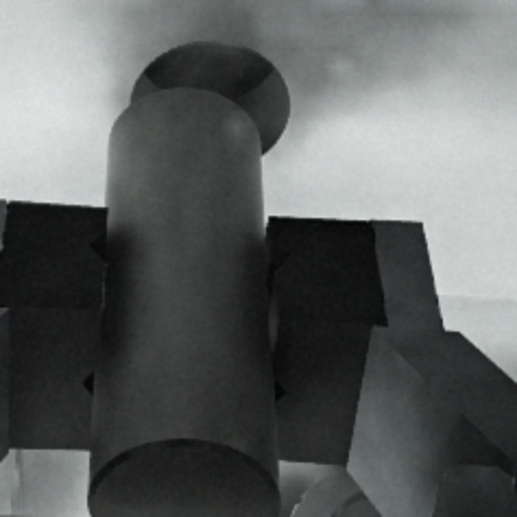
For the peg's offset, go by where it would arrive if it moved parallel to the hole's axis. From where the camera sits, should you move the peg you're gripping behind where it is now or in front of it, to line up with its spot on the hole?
In front
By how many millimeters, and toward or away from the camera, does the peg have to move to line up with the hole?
3.2 mm toward the camera.
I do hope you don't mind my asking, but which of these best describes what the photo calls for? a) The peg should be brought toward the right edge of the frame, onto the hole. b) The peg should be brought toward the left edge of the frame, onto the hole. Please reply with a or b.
a
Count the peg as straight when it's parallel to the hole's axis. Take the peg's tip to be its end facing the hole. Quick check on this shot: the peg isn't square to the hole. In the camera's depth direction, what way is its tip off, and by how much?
Toward the camera, 2.5°
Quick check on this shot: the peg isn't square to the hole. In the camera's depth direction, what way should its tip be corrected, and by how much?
Away from the camera, 2.5°
